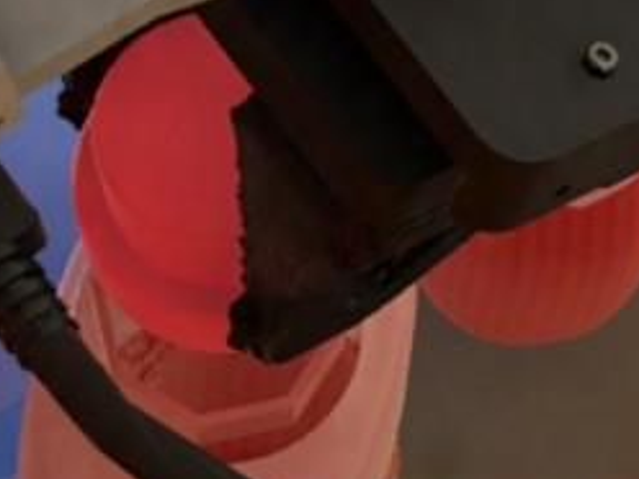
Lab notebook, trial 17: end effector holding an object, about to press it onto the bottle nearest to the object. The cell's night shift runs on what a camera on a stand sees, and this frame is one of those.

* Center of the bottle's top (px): (218, 304)
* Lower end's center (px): (233, 206)
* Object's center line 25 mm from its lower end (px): (214, 128)
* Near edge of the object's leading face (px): (231, 353)
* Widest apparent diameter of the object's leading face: 311 px
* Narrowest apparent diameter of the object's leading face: 288 px
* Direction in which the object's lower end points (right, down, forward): [0.09, 0.38, 0.92]
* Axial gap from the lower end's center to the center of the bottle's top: 12.3 mm
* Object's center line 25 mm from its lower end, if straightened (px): (234, 137)
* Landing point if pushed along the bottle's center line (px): (232, 238)

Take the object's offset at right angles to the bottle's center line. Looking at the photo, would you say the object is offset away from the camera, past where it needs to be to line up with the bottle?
Yes

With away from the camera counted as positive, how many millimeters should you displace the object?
-8.3 mm

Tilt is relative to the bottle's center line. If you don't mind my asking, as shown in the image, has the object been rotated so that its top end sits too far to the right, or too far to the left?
Its top end sits 5° too far to the left.

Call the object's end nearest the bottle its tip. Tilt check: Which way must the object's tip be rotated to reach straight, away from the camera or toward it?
The tip must be rotated 2° away from the camera.
